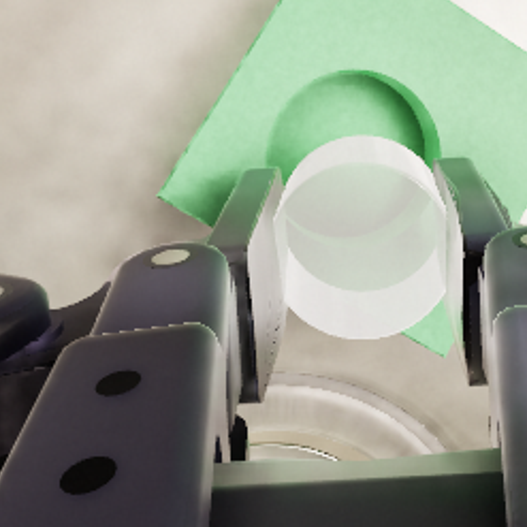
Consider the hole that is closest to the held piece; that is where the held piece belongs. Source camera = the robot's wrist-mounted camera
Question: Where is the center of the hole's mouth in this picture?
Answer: [355, 158]
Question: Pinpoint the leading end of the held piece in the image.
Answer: [362, 215]
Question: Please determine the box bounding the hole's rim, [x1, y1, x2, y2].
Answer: [265, 69, 441, 248]
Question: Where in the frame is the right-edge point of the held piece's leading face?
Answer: [443, 217]
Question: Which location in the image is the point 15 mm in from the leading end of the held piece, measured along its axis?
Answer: [362, 247]
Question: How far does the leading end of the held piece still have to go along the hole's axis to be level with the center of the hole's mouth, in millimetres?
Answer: Hard to tell when looking along the axis: probably 0 to 7 mm. A side view would help.
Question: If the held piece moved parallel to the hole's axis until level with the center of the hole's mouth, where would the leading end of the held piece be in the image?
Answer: [357, 210]
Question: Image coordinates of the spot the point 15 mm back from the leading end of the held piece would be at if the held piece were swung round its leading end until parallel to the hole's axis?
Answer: [380, 229]
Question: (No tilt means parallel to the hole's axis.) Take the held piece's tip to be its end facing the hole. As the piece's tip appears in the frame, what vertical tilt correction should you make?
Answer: Tip tilted down
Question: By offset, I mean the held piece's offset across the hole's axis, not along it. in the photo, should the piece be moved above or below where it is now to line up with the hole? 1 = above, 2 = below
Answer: 1
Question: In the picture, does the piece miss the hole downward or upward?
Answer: It misses downward in the picture.
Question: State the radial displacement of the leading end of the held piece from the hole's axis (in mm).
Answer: 10 mm
